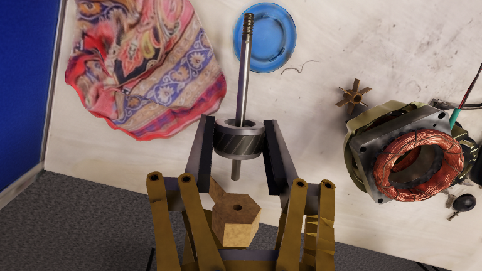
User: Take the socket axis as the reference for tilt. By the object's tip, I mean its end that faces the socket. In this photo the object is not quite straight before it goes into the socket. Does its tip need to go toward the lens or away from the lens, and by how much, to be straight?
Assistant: Away from the lens, 7°
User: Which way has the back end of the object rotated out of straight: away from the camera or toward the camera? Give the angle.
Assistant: Away from the camera, 7°
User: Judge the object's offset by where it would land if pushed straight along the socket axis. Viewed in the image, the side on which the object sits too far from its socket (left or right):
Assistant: Left
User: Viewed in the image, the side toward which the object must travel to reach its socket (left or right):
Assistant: Right
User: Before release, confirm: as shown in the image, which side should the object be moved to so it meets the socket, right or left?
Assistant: Right
